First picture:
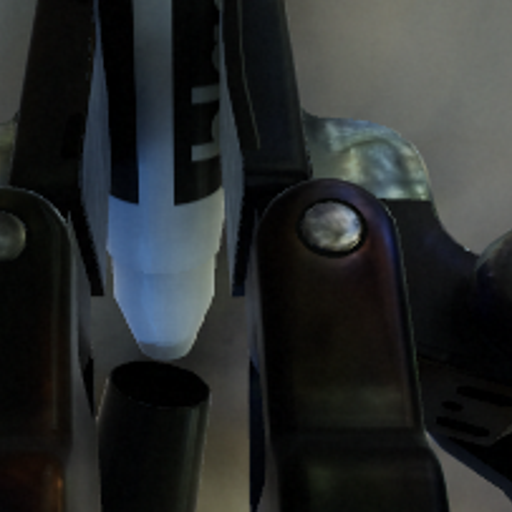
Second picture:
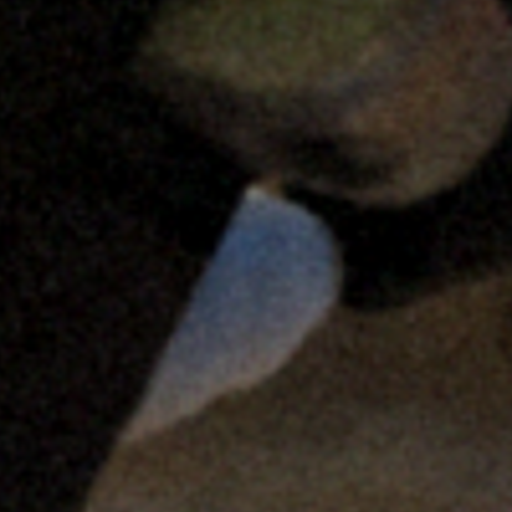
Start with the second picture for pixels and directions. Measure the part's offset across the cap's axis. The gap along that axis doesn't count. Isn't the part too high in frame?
No

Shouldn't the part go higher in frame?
Yes

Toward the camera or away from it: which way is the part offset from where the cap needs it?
Away

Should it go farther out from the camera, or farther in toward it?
Farther in toward the camera, 2 mm.

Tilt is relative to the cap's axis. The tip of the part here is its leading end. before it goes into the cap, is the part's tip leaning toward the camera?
no

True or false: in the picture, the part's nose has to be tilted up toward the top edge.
True

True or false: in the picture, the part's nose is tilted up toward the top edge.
False

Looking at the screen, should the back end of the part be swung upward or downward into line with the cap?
downward
